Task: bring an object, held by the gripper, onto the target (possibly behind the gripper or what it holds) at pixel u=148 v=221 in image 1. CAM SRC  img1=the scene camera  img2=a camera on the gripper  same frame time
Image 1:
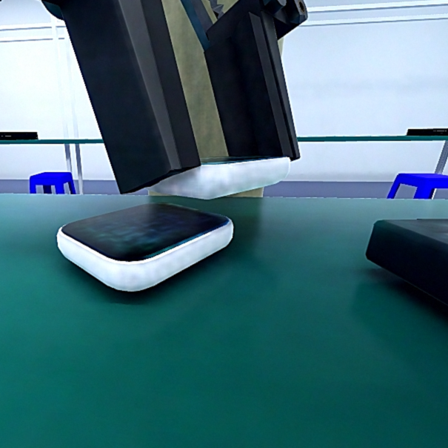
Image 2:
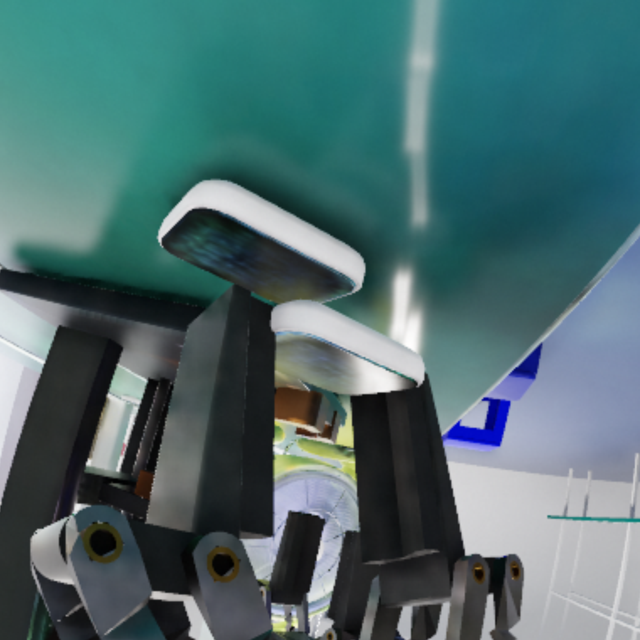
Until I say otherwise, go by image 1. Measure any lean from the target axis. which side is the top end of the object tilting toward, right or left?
left

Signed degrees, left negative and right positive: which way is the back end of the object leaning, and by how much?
-3°

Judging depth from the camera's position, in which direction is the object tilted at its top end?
Away from the camera's position

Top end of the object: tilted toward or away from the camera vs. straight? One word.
away

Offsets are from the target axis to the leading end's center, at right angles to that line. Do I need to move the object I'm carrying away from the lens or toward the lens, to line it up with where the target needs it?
I need to move it toward the lens.

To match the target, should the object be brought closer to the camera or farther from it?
Closer

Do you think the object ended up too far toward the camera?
No

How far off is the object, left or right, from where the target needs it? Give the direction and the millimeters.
20.4 mm right
